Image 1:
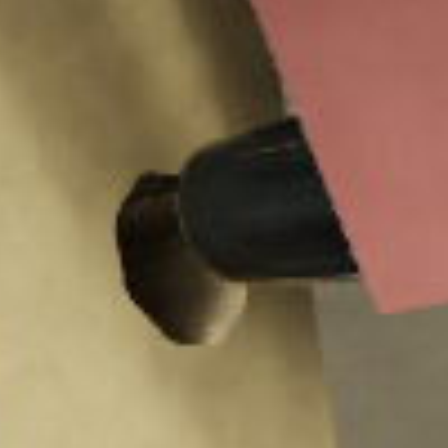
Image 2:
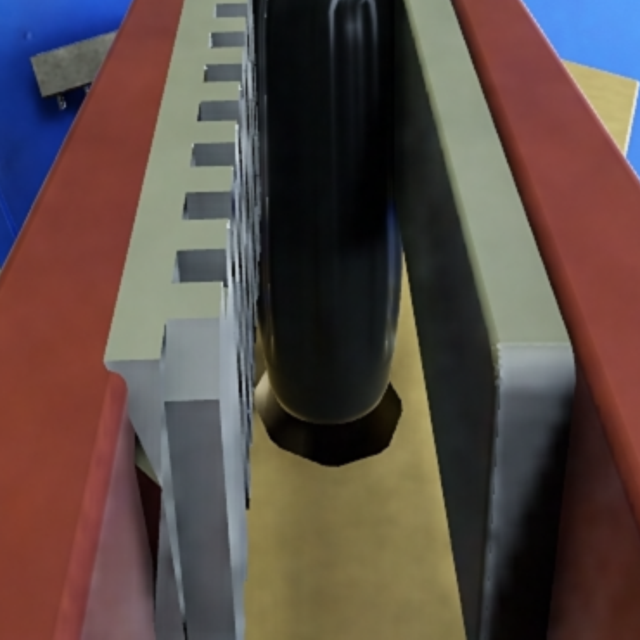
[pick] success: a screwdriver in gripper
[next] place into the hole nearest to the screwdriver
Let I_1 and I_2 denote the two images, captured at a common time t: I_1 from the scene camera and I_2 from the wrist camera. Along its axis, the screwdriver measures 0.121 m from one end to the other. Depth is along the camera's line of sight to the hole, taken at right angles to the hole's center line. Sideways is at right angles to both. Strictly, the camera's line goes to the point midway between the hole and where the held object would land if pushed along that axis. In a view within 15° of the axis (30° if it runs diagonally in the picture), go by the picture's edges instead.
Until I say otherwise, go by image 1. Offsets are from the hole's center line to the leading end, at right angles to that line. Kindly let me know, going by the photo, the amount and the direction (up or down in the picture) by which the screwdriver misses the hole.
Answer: Up, 2 mm

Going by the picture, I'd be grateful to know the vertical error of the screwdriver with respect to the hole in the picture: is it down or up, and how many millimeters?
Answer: Up, 2 mm

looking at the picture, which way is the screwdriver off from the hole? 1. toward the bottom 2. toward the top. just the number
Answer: 2

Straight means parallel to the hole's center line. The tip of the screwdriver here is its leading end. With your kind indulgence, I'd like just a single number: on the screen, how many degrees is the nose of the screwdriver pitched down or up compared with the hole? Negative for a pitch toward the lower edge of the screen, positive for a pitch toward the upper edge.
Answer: +6°

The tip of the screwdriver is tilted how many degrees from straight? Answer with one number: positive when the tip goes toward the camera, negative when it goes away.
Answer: +8°

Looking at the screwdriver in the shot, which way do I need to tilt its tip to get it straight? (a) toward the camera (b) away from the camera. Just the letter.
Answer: b
